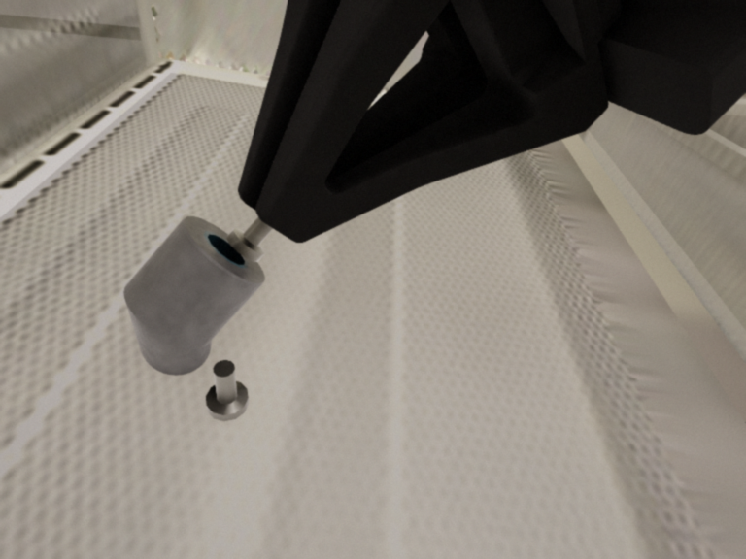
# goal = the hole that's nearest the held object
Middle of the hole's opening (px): [226, 249]
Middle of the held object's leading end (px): [242, 249]
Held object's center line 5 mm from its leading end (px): [256, 233]
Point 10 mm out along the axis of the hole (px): [254, 218]
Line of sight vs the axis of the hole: 73°
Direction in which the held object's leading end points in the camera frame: [-0.68, 0.72, 0.14]
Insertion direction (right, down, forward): [-0.69, 0.71, 0.13]
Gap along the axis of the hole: 2.2 mm
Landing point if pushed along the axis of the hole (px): [236, 255]
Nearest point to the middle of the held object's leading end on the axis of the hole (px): [232, 242]
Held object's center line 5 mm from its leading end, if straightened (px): [256, 233]
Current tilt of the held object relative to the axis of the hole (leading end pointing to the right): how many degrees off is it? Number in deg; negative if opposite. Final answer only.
1
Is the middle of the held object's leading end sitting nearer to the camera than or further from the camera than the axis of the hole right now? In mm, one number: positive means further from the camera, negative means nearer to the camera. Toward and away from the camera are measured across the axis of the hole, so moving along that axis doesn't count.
1.1
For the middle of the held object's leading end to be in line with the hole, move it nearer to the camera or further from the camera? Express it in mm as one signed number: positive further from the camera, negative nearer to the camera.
-1.1
